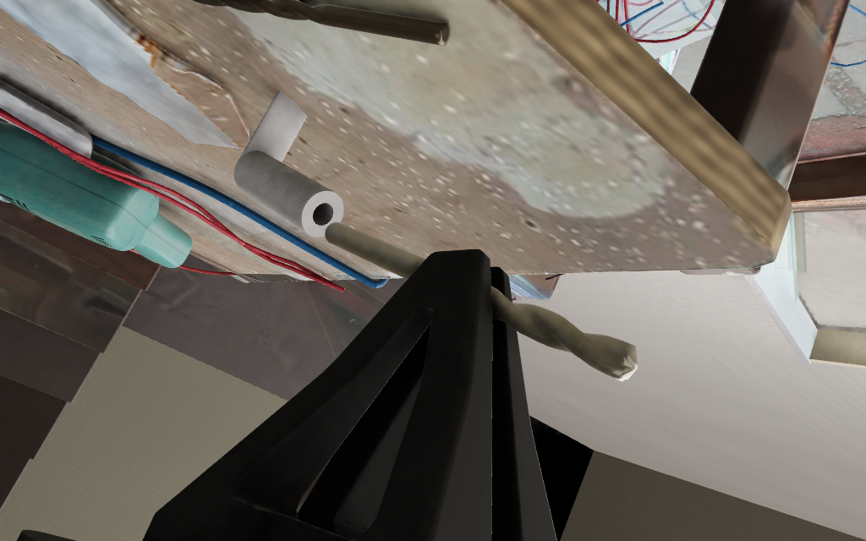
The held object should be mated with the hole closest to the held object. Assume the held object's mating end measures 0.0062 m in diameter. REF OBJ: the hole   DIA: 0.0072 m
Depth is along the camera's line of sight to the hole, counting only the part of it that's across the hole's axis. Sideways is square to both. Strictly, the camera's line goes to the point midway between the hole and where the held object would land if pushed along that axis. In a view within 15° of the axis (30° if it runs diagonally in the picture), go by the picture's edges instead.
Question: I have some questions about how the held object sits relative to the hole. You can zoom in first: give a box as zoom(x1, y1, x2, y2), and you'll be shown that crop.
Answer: zoom(210, 120, 420, 330)
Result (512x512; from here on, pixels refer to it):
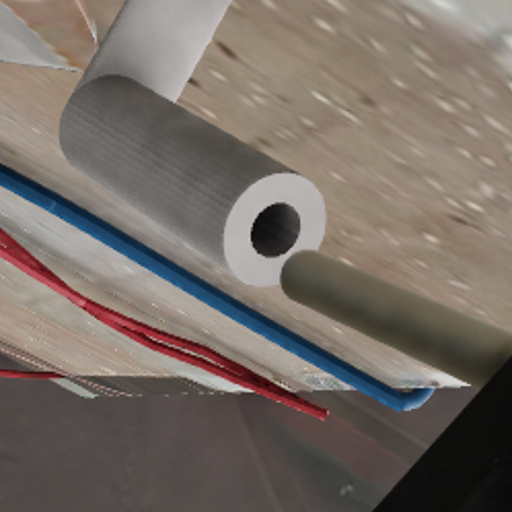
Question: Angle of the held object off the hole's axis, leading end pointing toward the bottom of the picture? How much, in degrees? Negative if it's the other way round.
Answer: +4
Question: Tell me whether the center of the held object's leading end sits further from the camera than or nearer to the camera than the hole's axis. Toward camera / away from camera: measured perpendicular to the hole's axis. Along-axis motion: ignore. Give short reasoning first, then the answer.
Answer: Leading end at (304, 275), hole at (275, 230)
Gap along the axis ≈ 19.2 mm
Pushed straight in, it lands at (215, 219)
Its miss has a component of 56.7 px nearer to the camera
Scale that way ≈ 6.61 px/mm
Offset = 56.7 / 6.61 = 8.6 mm
Answer: nearer
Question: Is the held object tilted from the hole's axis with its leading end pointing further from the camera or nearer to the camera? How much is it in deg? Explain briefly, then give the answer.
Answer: If it were straight, the held object would be seen about 40° from end-on
It's seen about 31° from end-on
Its back end leans 40 - 31 = 9° nearer to the camera, so its leading end points further from the camera
Answer: 9 degrees further
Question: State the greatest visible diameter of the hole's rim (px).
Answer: 58
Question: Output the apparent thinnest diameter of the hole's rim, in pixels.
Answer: 46
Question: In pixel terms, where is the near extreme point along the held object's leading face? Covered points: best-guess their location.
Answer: (283, 263)
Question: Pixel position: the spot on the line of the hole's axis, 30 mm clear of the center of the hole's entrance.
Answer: (421, 320)
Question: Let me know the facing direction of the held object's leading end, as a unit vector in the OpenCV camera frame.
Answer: [-0.59, -0.26, 0.77]
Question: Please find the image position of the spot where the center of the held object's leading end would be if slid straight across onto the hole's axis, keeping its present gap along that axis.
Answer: (365, 285)
